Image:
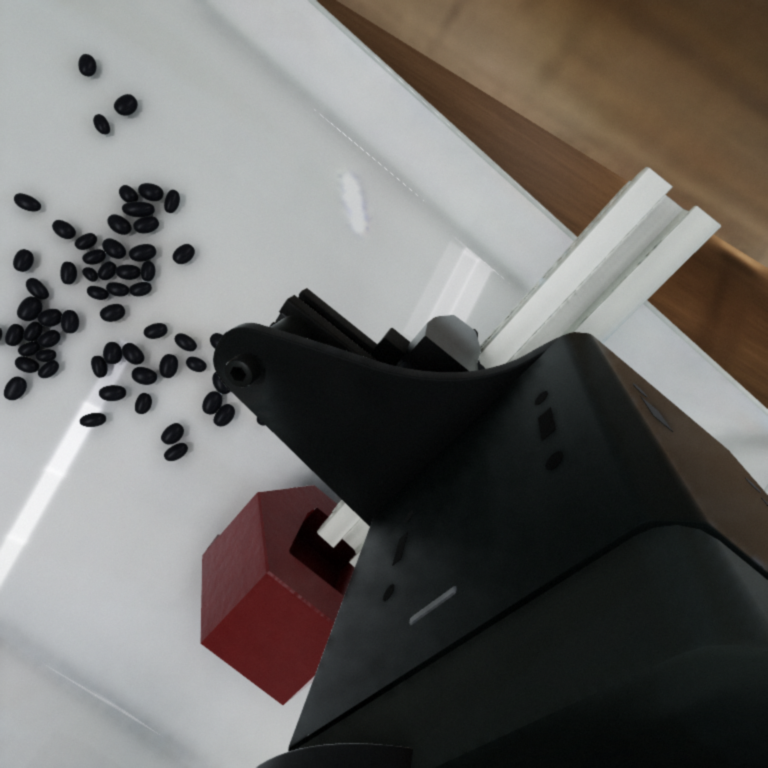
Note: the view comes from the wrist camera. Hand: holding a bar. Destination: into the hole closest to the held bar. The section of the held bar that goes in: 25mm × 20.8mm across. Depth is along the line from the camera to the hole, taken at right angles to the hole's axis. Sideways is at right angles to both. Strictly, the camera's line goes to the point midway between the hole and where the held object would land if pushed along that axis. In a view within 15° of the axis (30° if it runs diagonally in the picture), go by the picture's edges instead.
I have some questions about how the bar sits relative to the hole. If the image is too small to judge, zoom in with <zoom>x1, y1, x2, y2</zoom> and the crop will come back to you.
<zoom>260, 480, 420, 640</zoom>
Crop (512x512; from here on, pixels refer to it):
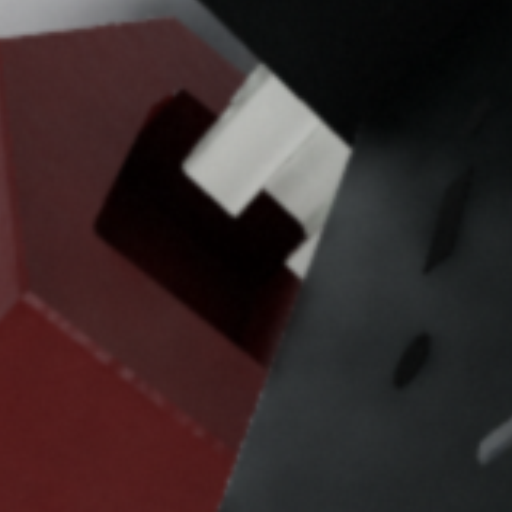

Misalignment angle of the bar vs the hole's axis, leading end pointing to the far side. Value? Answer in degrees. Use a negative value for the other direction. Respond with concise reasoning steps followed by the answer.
If it were straight, the bar would be seen about 61° from end-on
It's seen about 55° from end-on
Its rear end leans 61 - 55 = 6° to the near side, so its leading end points to the far side
Final answer: 6

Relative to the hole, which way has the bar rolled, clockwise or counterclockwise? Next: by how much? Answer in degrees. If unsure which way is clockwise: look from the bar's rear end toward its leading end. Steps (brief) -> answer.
Across its leading end, its midline runs from [223, 109] to [379, 250]
Matched to the hole, that would run from [219, 117] to [382, 240]
So it's rolled about 8° clockwise
Final answer: Clockwise, 8 deg

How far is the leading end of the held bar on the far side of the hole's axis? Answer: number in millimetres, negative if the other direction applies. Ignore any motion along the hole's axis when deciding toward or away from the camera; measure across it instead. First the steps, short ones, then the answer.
Leading end at [301, 179], hole at [226, 220]
Gap along the axis ≈ 7.9 mm
Pushed straight in, it lands at [251, 229]
Its miss has a component of 12.6 px to the far side
Scale that way ≈ 5.6 px/mm
Offset = 12.6 / 5.6 = 2.2 mm
Final answer: 2.2

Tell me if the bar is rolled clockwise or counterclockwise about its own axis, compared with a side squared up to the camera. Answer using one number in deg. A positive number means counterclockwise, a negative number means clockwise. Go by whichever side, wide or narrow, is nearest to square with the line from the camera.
7
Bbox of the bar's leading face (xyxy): [174, 54, 410, 327]
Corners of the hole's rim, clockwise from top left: [166, 74], [336, 212], [296, 393], [90, 230]
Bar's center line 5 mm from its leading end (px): [331, 147]
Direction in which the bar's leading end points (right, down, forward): [-0.61, 0.73, 0.31]
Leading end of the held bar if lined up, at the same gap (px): [275, 168]
